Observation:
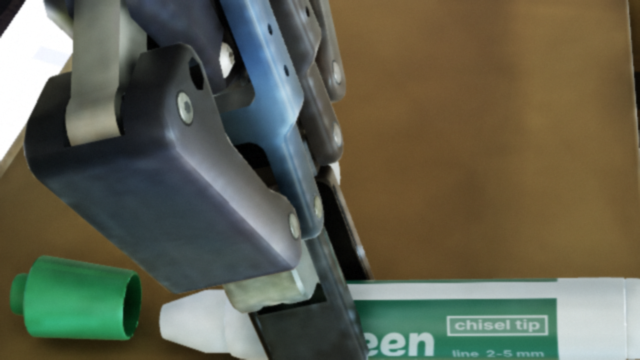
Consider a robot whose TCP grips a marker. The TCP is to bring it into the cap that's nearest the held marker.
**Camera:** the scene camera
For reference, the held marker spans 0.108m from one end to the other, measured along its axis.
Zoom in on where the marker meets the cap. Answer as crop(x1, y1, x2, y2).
crop(70, 150, 280, 360)
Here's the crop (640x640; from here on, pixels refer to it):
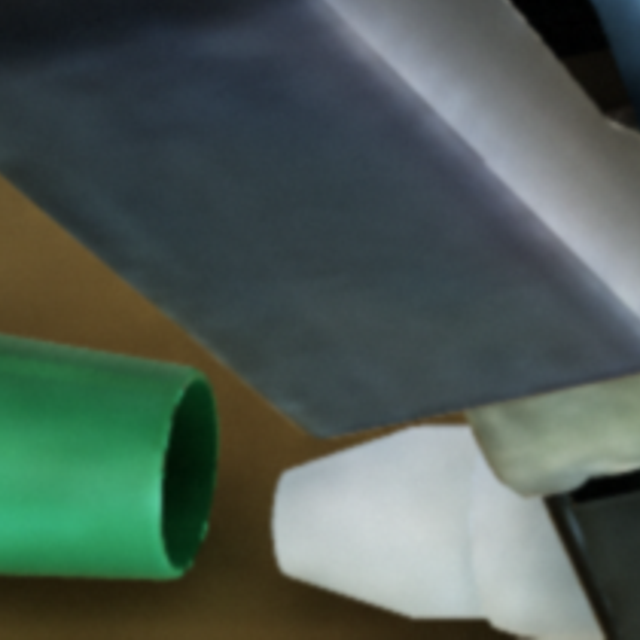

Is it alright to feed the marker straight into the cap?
No. Tilt the marker's back end 6° down in the image and 4° farther from the camera, pivoting on its leading end. Move the marker 2.9 mm up in the image. Then push it straight in.

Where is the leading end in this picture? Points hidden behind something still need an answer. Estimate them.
(289, 522)

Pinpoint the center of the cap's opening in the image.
(188, 473)

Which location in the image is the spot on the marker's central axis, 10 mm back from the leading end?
(416, 521)

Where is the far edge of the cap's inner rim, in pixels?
(214, 476)

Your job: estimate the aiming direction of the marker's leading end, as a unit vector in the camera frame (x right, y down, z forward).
[-0.98, 0.03, 0.20]

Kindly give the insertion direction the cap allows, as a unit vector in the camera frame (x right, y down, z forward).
[-0.98, -0.09, 0.15]

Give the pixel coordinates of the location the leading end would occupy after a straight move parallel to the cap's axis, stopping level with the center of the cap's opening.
(184, 511)
